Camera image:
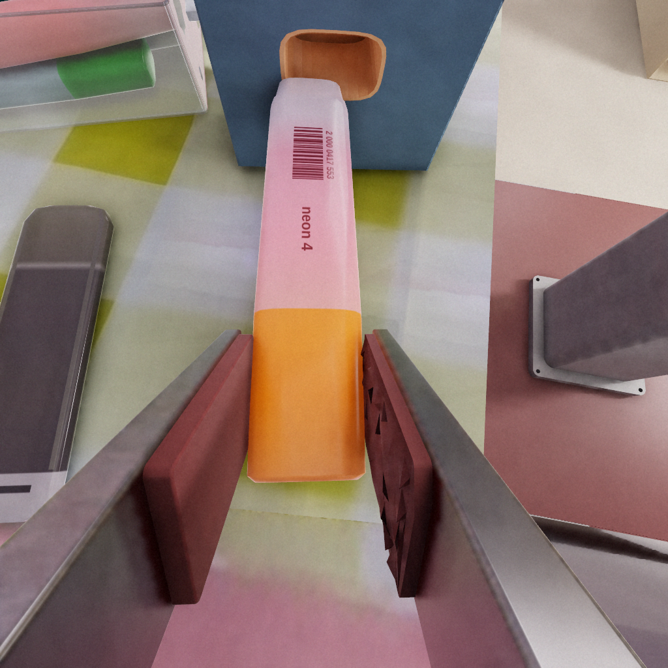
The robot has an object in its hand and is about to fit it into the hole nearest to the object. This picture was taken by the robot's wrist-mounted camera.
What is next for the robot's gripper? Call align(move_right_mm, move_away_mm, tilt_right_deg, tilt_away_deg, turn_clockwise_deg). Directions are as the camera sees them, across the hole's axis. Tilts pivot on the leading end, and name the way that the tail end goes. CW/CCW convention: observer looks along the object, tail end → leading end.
align(8.0, -7.2, 1, 5, 0)
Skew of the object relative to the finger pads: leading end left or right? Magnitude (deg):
0°
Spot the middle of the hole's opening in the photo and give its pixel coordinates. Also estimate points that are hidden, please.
x=332, y=68
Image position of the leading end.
x=309, y=94
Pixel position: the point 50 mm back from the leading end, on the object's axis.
x=309, y=207
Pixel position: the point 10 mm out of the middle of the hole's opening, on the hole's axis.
x=333, y=91
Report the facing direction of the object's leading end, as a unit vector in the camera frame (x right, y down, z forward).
[-0.02, -0.93, 0.37]
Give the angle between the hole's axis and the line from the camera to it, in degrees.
34°
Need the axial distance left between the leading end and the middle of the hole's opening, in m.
0.0015 m
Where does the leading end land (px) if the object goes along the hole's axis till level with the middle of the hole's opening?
x=309, y=91
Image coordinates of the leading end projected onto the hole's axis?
x=332, y=71
